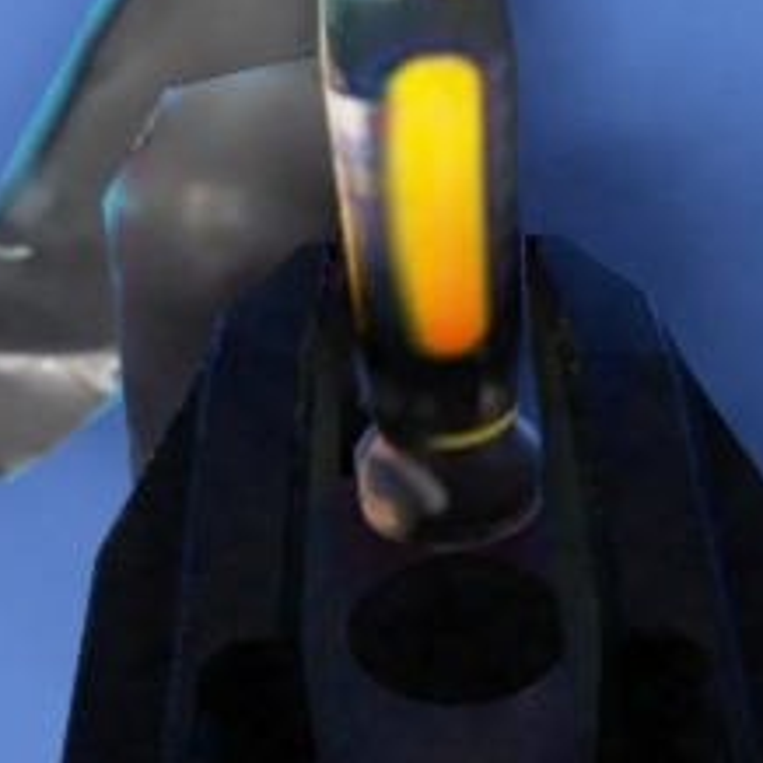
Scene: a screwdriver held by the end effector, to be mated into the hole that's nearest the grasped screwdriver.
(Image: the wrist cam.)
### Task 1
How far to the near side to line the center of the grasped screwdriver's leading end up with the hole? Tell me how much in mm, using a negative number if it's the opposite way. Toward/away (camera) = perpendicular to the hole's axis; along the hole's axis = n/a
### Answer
10.8
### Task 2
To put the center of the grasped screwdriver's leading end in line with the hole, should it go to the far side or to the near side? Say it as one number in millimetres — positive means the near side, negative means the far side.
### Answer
10.8
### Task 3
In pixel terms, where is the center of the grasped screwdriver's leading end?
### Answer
(450, 498)
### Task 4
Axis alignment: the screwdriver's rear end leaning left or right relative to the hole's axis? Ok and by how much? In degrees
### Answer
1° left
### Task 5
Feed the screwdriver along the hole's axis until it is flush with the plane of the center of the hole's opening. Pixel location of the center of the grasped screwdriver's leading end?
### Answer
(453, 541)
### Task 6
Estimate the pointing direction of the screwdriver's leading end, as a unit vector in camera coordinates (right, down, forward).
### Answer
[0.10, 0.81, 0.59]
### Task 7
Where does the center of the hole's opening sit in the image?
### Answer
(458, 626)
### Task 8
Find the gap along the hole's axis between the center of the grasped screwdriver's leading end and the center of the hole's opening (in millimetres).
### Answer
6.8
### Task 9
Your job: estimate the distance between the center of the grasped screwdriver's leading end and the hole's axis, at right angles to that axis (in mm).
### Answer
10.8
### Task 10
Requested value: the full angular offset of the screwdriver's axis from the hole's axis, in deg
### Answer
1
